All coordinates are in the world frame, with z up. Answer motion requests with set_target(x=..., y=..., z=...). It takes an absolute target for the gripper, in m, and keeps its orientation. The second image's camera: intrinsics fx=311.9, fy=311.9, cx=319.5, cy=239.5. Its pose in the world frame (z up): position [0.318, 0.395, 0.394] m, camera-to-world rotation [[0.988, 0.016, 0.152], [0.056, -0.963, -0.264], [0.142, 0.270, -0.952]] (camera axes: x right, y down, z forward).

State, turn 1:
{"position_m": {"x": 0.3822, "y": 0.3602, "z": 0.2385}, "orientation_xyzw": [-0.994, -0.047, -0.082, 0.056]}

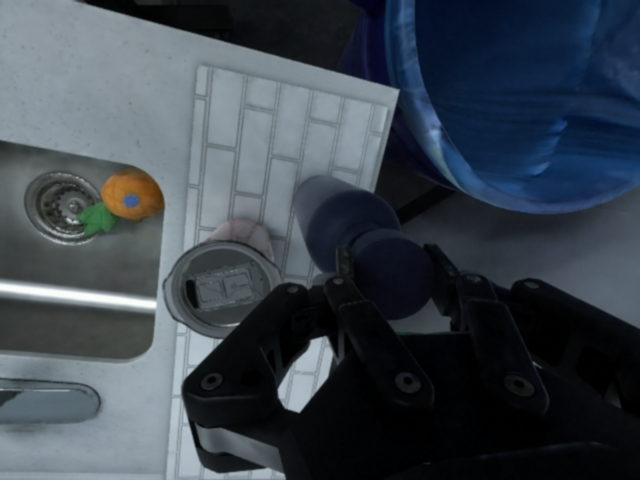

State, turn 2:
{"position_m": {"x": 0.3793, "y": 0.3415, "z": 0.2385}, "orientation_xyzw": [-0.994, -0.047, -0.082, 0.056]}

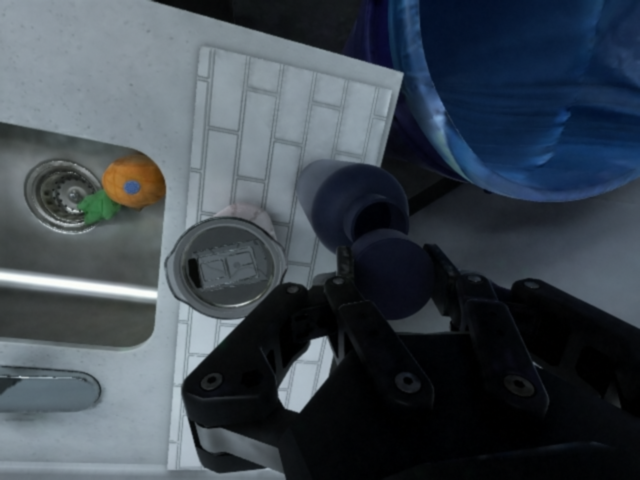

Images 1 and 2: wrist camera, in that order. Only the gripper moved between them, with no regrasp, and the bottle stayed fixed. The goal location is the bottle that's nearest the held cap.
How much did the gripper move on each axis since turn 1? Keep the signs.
{"x": -0.0029, "y": -0.0187, "z": 0.0000}
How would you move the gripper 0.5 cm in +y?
set_target(x=0.3793, y=0.3465, z=0.2385)
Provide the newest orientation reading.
[-0.994, -0.047, -0.082, 0.056]
